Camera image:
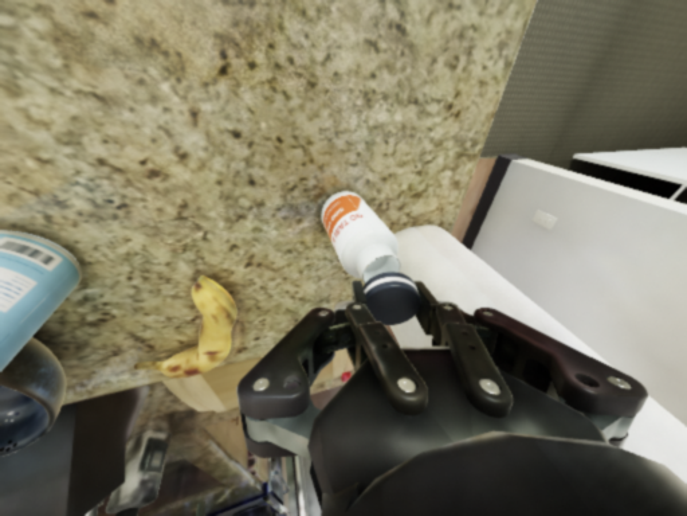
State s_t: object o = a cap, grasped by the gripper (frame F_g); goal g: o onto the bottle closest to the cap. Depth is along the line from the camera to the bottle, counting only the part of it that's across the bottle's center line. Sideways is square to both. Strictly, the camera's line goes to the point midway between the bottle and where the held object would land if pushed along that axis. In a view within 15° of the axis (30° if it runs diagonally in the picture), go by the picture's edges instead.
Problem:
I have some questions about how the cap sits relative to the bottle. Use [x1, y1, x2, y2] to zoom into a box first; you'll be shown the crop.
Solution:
[290, 220, 430, 360]
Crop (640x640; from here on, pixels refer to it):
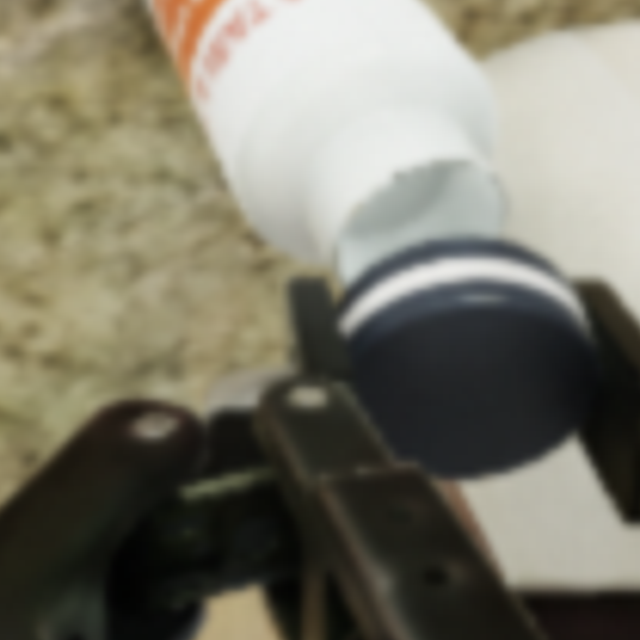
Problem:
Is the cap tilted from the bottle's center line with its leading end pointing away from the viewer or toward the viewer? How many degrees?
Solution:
10° away
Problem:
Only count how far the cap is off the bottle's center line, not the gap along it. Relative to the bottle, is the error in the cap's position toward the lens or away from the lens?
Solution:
Away from the lens
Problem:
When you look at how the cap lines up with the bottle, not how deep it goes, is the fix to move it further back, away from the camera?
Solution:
No
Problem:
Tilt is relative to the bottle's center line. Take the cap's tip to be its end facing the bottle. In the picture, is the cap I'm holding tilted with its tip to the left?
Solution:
No
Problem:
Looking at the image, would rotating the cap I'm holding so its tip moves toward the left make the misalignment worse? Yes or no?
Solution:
No
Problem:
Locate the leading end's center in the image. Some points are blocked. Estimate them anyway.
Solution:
[451, 330]
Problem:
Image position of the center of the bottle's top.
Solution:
[421, 236]
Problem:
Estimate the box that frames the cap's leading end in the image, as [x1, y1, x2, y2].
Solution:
[326, 233, 579, 414]
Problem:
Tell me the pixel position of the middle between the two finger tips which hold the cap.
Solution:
[443, 331]
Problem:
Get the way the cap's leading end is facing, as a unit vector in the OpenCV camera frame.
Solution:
[0.00, -0.59, 0.81]
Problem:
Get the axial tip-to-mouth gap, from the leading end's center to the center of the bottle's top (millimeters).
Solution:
15.6
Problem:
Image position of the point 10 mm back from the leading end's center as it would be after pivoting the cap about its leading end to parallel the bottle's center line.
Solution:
[480, 377]
